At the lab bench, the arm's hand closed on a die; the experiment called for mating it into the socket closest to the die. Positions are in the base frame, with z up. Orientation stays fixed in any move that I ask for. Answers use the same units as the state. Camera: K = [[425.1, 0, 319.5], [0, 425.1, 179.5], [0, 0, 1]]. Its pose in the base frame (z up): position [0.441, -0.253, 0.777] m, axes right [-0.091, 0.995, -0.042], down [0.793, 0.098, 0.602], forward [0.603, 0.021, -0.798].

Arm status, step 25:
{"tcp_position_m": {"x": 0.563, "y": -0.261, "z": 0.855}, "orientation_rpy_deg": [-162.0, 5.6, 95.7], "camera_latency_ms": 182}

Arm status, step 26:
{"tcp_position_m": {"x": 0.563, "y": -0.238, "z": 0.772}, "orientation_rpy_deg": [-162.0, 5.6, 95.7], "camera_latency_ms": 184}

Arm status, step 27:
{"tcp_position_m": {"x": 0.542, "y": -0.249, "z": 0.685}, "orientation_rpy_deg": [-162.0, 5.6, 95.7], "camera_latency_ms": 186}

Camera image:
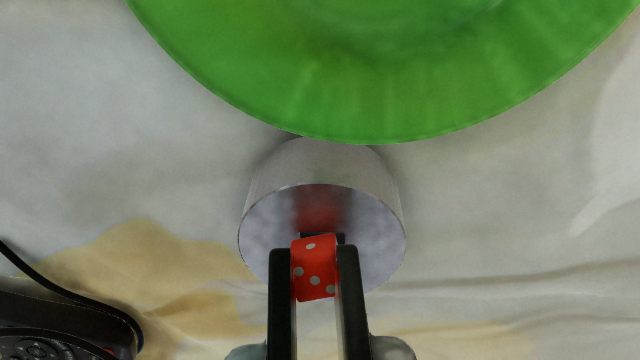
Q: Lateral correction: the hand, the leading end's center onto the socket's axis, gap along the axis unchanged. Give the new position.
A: {"x": 0.542, "y": -0.248, "z": 0.685}

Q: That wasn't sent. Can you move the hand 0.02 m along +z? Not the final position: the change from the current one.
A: {"x": 0.000, "y": 0.000, "z": 0.020}

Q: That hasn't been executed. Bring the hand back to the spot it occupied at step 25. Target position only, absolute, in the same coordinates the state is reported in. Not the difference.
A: {"x": 0.563, "y": -0.261, "z": 0.855}
